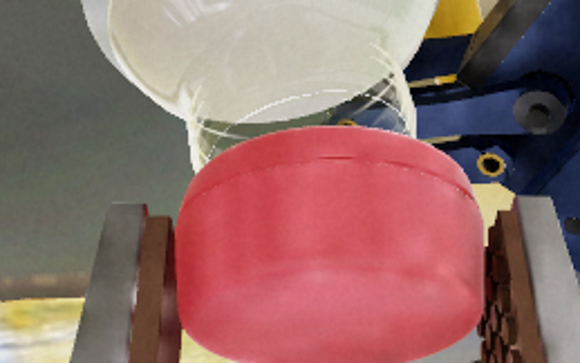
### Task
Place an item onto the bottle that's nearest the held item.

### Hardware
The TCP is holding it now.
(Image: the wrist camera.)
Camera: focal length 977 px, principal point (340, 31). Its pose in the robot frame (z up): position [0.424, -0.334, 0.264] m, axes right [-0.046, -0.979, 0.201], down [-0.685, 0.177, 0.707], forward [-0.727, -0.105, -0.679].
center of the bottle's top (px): (310, 163)
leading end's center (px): (328, 194)
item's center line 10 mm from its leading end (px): (330, 265)
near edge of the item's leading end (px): (309, 120)
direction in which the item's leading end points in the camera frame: [-0.03, -0.80, 0.60]
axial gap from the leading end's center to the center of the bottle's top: 5.6 mm
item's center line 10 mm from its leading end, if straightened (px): (344, 260)
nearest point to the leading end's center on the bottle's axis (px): (318, 196)
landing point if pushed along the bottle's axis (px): (320, 160)
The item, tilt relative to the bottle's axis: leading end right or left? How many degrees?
10 deg right
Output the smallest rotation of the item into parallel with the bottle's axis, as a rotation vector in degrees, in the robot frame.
[10, 6, 0]
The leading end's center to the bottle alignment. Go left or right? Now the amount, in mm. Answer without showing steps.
1.4 mm left
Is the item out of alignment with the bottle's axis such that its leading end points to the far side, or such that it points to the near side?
near side
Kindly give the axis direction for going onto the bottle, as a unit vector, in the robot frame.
[0.00, 0.00, -1.00]
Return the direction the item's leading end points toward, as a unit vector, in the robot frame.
[0.11, -0.17, -0.98]
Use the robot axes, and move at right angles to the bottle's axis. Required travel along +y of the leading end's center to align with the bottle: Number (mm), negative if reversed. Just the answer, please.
1.4
